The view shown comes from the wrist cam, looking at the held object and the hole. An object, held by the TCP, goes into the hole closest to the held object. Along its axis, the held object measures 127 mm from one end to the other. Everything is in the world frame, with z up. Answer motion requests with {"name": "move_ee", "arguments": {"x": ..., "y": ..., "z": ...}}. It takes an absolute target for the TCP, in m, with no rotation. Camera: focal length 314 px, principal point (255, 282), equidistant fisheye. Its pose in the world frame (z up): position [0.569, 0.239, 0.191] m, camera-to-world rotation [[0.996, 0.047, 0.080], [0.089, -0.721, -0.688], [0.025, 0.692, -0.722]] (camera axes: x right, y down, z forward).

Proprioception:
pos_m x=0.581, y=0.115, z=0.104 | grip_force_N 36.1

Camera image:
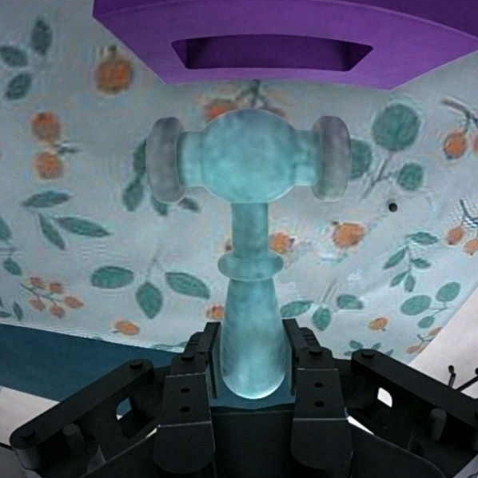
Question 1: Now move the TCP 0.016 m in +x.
{"name": "move_ee", "arguments": {"x": 0.597, "y": 0.115, "z": 0.104}}
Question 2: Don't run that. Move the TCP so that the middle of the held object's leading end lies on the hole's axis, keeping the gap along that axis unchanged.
{"name": "move_ee", "arguments": {"x": 0.590, "y": 0.115, "z": 0.102}}
